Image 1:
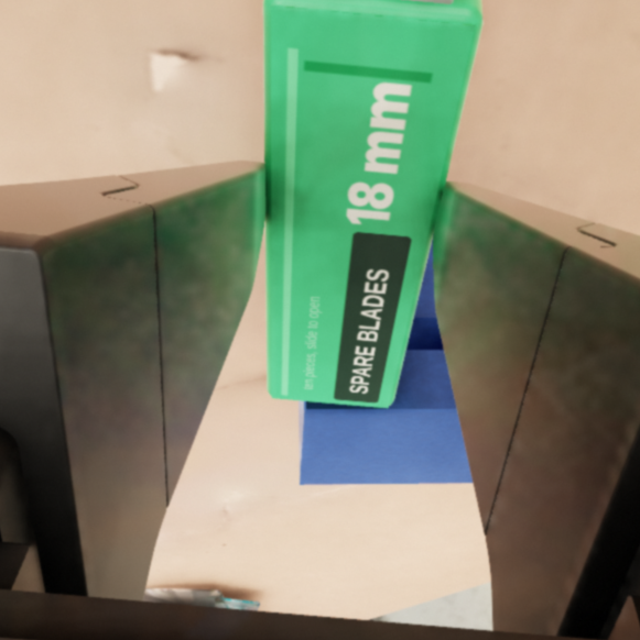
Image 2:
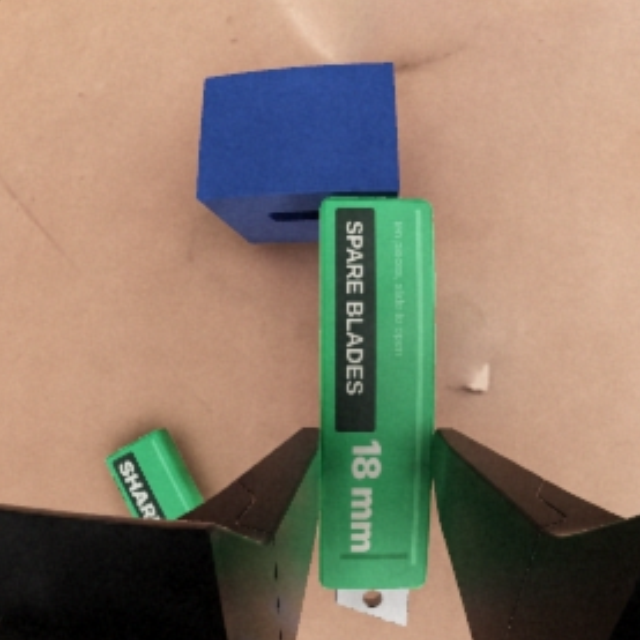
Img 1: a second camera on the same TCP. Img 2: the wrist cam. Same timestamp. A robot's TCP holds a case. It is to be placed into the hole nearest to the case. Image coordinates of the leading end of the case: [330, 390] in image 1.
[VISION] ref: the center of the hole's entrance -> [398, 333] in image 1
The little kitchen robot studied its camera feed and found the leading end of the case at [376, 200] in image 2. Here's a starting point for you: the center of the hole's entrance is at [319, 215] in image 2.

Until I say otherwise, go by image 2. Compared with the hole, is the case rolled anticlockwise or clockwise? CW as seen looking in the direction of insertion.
Clockwise
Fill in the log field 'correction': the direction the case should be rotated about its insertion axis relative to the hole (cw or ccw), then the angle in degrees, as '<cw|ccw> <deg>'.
ccw 6
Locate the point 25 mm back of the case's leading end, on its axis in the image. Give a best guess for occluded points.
[377, 304]
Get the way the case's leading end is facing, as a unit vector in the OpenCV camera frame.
[0.00, -1.00, -0.05]
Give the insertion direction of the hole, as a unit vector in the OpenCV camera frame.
[0.00, -1.00, -0.06]
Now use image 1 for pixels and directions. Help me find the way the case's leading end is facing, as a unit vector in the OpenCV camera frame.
[-0.08, 0.57, 0.82]
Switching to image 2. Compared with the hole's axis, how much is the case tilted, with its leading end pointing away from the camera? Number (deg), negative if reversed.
0
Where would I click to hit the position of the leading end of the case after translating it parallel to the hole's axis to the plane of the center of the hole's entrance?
[375, 196]
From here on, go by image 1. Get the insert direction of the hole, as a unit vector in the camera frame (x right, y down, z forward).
[-0.08, 0.58, 0.81]
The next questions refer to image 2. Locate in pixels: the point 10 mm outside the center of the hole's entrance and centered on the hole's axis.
[319, 251]
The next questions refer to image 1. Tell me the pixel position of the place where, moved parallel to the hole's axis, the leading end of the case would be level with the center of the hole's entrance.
[330, 393]
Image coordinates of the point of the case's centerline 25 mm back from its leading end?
[338, 320]
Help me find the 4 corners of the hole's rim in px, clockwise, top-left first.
[336, 316], [455, 317], [460, 350], [337, 349]
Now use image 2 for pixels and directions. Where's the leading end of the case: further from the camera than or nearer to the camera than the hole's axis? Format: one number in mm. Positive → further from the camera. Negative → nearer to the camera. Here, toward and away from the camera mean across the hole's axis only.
-16.4
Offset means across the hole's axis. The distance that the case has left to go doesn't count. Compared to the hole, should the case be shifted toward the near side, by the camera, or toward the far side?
Toward the far side, 16.4 mm.
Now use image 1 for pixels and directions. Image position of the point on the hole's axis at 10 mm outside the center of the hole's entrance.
[403, 306]
